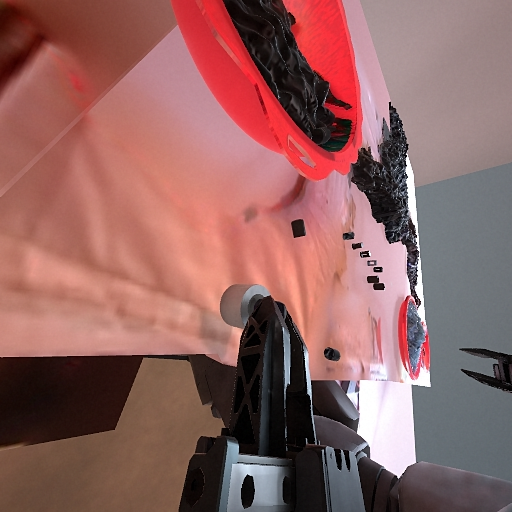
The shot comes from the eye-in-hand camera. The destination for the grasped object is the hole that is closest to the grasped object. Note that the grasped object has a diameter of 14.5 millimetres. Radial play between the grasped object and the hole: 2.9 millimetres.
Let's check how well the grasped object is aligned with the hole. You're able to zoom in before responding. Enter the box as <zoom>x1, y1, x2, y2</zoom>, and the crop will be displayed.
<zoom>230, 260, 330, 360</zoom>
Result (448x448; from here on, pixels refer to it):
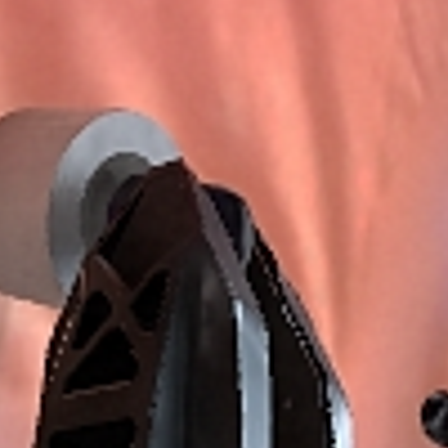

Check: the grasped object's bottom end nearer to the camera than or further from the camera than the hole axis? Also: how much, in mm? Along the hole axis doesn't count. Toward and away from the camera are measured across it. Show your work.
Leading end at (138, 218), hole at (124, 213)
Gap along the axis ≈ 5.5 mm
Pushed straight in, it lands at (114, 215)
Its miss has a component of 9.4 px nearer to the camera
Scale that way ≈ 4.21 px/mm
Offset = 9.4 / 4.21 = 2.2 mm
Answer: Nearer, 2.2 mm

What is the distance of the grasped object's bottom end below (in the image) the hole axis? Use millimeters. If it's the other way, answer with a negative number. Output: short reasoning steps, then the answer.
Leading end at (138, 218), hole at (124, 213)
Gap along the axis ≈ 5.5 mm
Pushed straight in, it lands at (114, 215)
Its miss has a component of 3.0 px toward the bottom of the picture
Scale that way ≈ 6.13 px/mm
Offset = 3.0 / 6.13 = 0.5 mm
Answer: +0.5

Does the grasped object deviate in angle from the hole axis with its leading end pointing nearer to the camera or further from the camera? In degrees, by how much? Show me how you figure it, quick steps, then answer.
If it were straight, the grasped object would be seen about 46° from end-on
It's seen about 46° from end-on
Its tail end leans 46 - 46 = 0°
Answer: 0 deg

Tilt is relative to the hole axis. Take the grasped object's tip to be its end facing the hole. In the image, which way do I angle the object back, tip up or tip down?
Tip down

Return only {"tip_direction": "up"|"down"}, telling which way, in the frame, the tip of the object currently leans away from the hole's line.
{"tip_direction": "up"}

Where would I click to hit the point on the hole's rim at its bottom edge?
(116, 277)

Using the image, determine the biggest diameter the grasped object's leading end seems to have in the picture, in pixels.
94 px

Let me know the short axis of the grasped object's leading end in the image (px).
63 px

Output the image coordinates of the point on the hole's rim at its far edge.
(165, 219)

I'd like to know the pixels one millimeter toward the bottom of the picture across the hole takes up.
6.1

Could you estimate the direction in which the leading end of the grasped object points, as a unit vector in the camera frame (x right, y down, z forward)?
[-0.69, 0.03, 0.72]

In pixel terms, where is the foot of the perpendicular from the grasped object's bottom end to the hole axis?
(148, 216)
